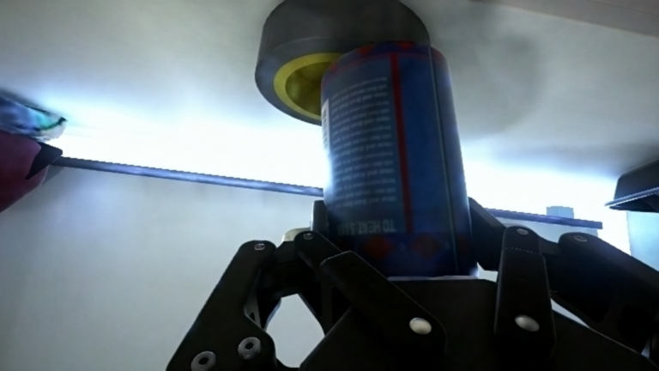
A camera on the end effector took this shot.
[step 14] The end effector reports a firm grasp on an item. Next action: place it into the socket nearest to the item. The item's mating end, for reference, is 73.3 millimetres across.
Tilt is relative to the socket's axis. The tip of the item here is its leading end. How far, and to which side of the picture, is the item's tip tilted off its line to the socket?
8° to the left
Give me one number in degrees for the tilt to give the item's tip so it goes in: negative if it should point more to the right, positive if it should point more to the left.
-8°
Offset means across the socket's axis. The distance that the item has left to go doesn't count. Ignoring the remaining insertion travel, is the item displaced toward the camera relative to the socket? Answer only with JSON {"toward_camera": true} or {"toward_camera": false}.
{"toward_camera": true}
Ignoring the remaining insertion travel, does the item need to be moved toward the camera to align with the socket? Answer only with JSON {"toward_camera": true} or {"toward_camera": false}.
{"toward_camera": false}
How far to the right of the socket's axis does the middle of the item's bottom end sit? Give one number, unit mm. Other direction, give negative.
26.6
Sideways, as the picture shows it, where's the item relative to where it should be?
Too far right
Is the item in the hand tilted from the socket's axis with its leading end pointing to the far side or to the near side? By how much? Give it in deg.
Far side, 1°
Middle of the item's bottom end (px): (382, 83)
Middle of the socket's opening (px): (340, 96)
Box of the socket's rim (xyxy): [285, 61, 396, 120]
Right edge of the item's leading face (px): (445, 80)
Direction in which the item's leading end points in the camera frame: [-0.03, -0.97, 0.24]
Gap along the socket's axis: 8.8 mm
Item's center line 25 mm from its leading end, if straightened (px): (379, 122)
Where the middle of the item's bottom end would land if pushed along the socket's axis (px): (383, 70)
